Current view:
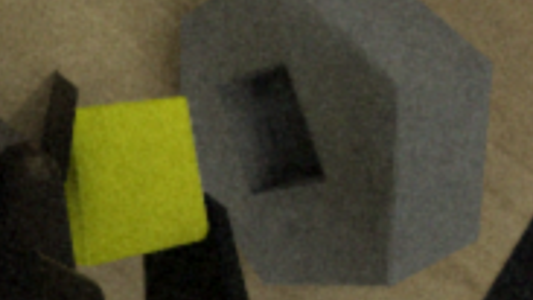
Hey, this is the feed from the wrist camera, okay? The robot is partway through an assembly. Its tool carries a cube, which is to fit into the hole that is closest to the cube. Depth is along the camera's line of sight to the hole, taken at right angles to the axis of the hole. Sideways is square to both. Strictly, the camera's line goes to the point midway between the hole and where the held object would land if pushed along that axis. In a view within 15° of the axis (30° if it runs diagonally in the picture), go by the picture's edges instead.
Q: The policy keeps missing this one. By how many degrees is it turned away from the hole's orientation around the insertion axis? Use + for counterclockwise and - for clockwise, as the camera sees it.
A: -4°
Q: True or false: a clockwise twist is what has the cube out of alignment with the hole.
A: True
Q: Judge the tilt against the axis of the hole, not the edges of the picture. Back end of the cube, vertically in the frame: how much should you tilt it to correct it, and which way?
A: 6°, down
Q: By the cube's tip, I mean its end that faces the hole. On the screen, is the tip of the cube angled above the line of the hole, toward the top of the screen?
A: No
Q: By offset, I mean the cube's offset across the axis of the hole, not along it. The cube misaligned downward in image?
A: Yes
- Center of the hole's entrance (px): (266, 129)
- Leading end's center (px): (165, 169)
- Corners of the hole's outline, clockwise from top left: (216, 86), (283, 58), (326, 182), (250, 195)
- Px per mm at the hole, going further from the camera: 2.5
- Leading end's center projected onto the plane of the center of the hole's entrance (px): (268, 137)
